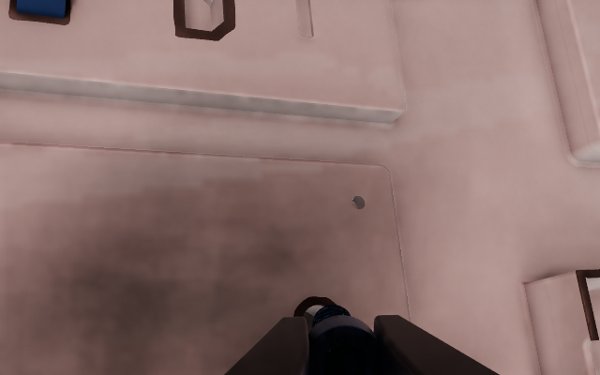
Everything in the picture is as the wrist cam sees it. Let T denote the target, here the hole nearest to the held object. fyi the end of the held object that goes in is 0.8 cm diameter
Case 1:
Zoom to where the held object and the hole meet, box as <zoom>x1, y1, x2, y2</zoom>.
<zoom>190, 85, 480, 375</zoom>
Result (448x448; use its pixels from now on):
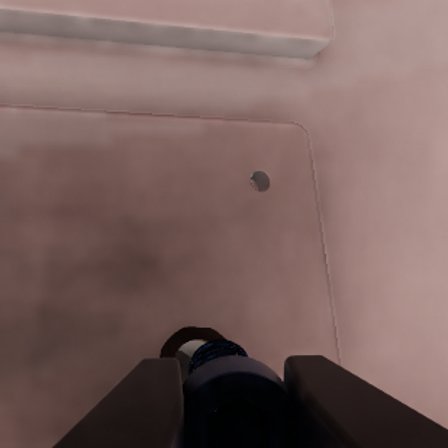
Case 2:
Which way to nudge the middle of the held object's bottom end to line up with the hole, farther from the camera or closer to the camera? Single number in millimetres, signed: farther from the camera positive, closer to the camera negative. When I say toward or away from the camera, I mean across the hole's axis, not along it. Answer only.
5.1
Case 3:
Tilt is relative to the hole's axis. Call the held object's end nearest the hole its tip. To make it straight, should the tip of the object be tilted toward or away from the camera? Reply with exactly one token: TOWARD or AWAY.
TOWARD
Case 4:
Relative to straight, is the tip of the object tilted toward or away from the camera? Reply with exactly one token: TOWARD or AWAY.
AWAY
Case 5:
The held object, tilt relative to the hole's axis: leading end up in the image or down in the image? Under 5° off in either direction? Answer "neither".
up
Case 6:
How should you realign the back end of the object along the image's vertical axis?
Tilt it up
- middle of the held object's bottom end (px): (219, 369)
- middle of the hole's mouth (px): (200, 370)
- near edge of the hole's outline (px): (173, 378)
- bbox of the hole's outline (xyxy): [172, 339, 228, 401]
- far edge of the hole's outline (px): (226, 362)
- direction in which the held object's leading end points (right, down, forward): [-0.02, -0.02, 1.00]
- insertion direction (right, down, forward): [-0.39, 0.31, 0.87]
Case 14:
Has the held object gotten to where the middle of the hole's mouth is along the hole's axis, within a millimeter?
no
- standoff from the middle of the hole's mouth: 16.0 mm
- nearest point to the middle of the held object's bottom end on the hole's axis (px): (251, 354)
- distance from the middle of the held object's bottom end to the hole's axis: 5.1 mm
